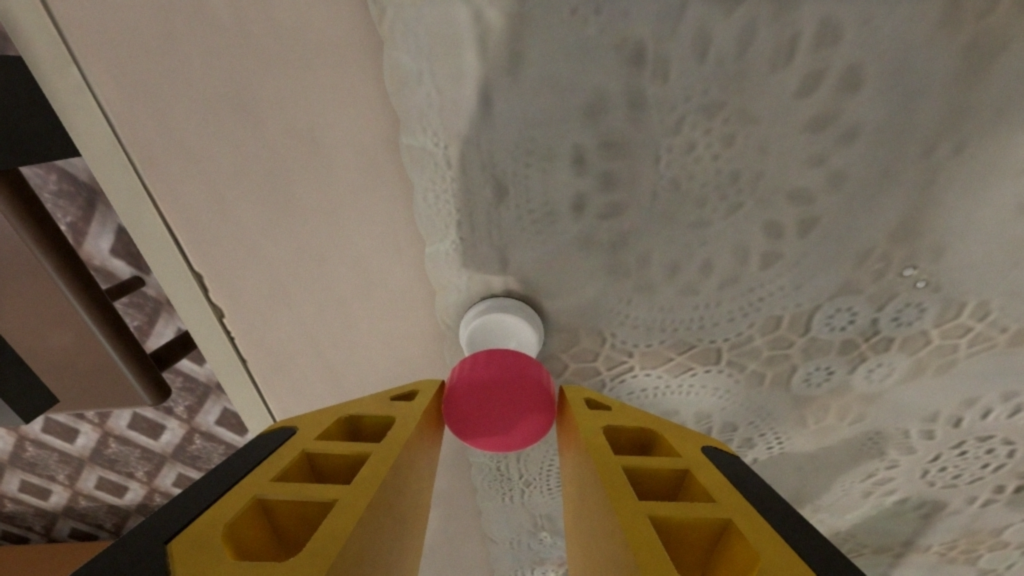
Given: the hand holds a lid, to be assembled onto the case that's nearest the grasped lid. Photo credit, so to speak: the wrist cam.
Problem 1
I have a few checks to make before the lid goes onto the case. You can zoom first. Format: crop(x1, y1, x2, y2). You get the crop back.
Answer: crop(320, 220, 580, 480)
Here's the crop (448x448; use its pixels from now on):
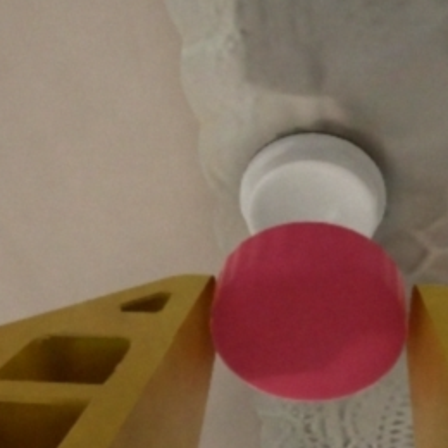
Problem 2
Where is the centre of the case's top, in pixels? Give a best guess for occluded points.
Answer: (311, 217)
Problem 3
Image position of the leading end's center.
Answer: (310, 296)
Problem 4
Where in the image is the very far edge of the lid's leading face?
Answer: (306, 362)
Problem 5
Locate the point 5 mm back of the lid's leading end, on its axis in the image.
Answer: (309, 320)
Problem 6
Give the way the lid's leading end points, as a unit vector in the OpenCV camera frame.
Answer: [0.02, -0.47, 0.88]
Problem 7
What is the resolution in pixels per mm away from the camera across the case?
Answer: 4.1
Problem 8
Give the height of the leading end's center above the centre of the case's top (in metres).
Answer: 0.0303
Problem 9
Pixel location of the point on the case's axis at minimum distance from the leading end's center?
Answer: (303, 334)
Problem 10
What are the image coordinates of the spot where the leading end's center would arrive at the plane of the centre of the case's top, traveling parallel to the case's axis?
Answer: (317, 183)
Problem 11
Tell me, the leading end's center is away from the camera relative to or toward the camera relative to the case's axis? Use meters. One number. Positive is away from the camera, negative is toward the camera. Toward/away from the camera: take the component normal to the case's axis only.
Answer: -0.0081
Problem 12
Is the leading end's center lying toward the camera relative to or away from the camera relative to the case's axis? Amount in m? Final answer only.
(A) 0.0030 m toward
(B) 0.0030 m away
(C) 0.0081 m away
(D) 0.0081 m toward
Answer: D
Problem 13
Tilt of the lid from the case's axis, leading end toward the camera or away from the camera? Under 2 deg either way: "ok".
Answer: ok
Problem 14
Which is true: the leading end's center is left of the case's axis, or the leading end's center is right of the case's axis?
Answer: right
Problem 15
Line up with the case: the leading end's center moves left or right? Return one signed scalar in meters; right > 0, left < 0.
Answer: -0.0007
